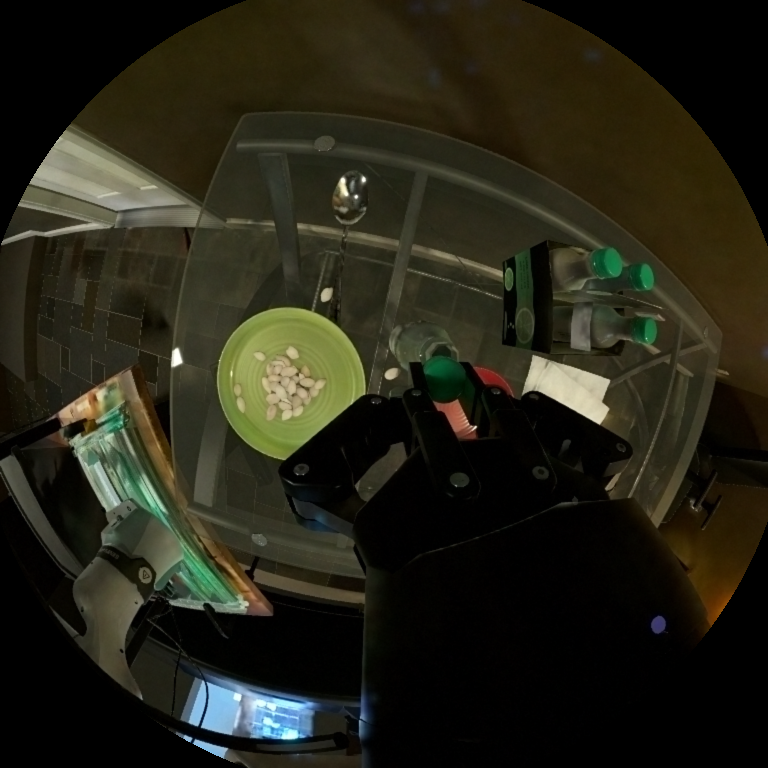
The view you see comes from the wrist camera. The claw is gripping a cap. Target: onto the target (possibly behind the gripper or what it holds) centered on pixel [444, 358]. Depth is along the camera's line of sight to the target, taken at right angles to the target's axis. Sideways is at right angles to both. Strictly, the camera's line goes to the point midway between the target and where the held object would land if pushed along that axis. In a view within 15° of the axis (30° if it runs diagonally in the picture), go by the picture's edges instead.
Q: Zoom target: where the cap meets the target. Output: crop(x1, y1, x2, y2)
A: crop(400, 330, 520, 450)
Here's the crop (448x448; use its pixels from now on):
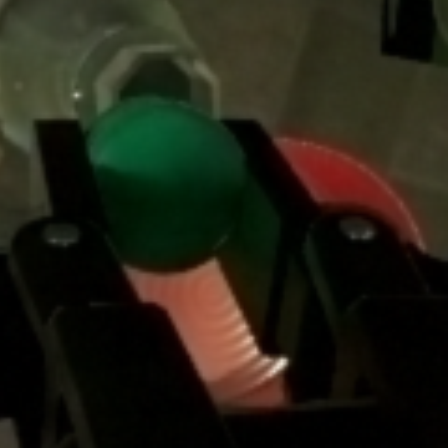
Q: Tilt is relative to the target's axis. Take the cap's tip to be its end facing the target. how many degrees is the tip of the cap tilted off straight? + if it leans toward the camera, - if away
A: -4°
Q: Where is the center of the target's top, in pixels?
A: (166, 107)
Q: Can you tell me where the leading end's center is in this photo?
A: (148, 174)
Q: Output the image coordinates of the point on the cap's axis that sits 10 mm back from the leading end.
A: (160, 185)
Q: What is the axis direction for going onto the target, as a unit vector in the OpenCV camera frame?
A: [-0.05, -0.21, 0.98]
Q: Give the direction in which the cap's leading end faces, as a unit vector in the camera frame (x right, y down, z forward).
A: [0.01, -0.18, 0.98]
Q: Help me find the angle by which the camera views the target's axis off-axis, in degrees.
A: 17
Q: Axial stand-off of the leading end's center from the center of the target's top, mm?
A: 10.0 mm
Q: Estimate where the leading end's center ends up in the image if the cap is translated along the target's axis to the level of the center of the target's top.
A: (134, 163)
